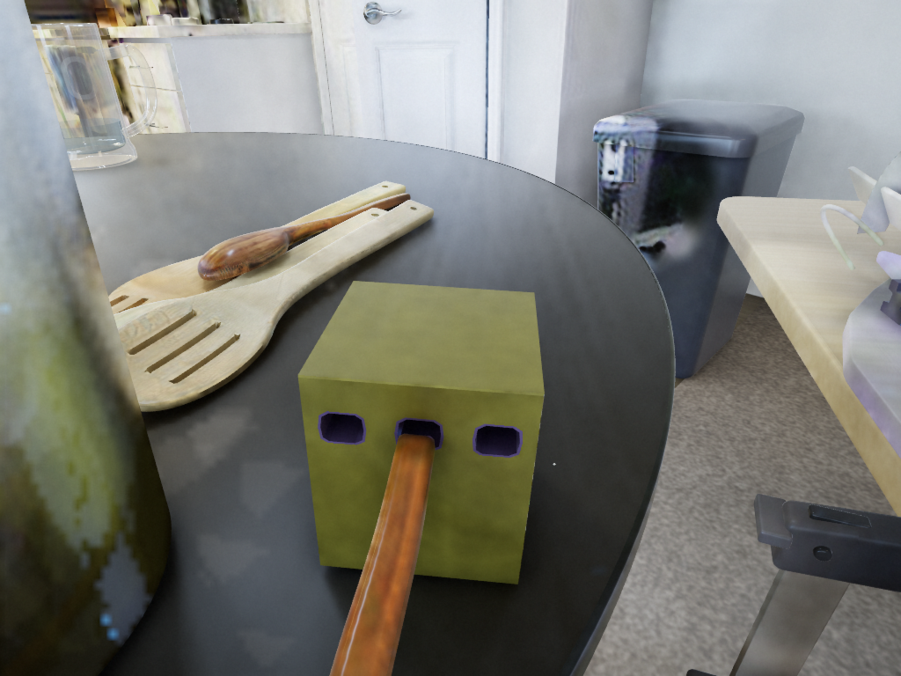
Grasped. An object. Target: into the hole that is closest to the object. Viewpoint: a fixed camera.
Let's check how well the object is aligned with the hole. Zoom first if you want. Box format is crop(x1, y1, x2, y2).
crop(330, 420, 520, 610)
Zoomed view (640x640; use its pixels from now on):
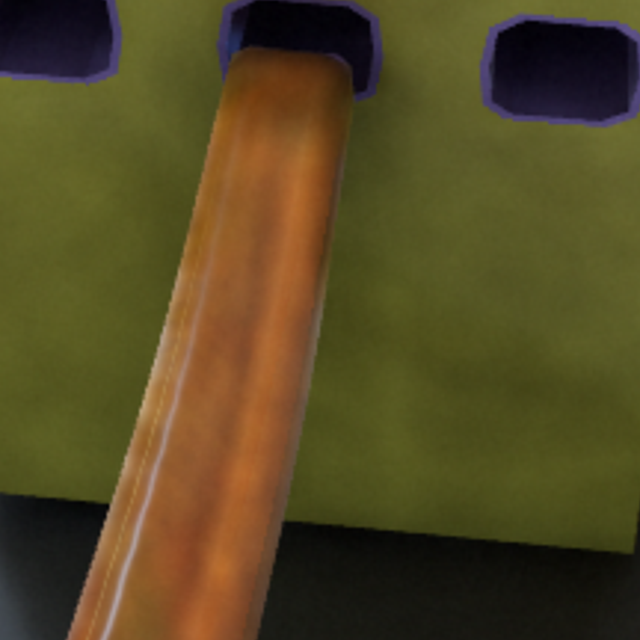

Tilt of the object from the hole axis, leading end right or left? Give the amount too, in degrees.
right, 1°

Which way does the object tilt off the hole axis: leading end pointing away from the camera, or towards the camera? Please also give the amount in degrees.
towards, 1°

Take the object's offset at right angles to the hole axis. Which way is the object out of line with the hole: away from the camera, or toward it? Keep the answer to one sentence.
It is out of line away from the camera.

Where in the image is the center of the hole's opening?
(300, 50)

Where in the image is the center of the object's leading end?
(292, 76)

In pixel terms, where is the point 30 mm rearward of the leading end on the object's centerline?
(218, 401)

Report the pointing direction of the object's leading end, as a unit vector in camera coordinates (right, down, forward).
[0.10, -0.50, 0.86]

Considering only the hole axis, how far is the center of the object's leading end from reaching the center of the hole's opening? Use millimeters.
0.6 mm

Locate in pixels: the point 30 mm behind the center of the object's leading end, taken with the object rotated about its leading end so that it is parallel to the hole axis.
(224, 397)

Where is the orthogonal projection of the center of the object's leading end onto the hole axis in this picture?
(298, 55)

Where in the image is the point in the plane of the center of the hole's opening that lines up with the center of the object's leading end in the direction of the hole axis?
(293, 71)
